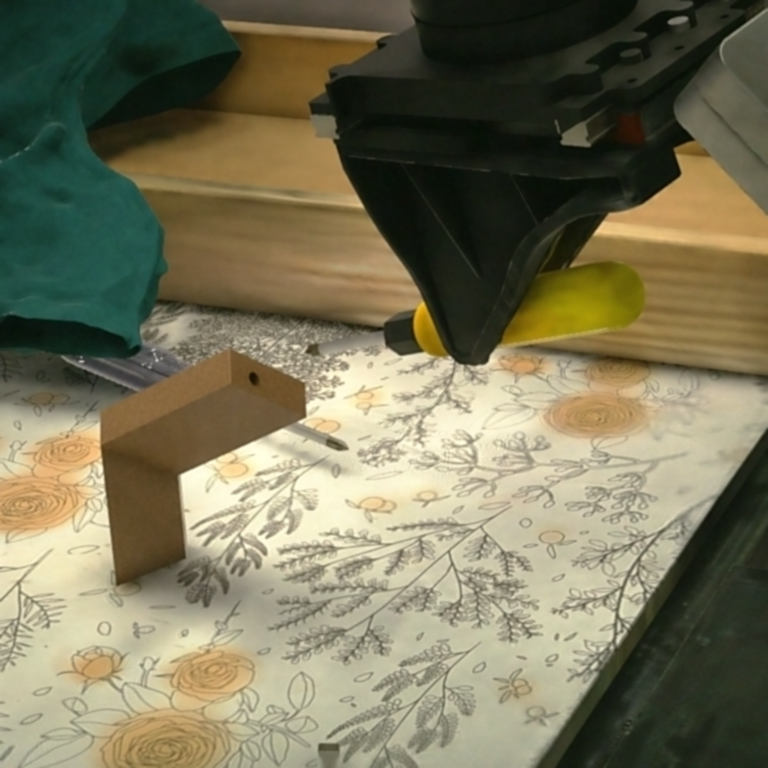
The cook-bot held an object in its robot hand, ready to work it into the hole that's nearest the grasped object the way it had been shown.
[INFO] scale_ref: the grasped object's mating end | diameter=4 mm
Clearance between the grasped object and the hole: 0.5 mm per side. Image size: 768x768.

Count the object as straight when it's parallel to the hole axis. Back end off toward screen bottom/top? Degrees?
Toward screen bottom, 9°

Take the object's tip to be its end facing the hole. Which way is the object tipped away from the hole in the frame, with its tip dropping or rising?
rising

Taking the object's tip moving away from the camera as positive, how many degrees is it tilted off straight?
17°

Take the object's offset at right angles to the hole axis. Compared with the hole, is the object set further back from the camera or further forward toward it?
Further back

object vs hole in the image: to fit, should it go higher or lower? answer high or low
low
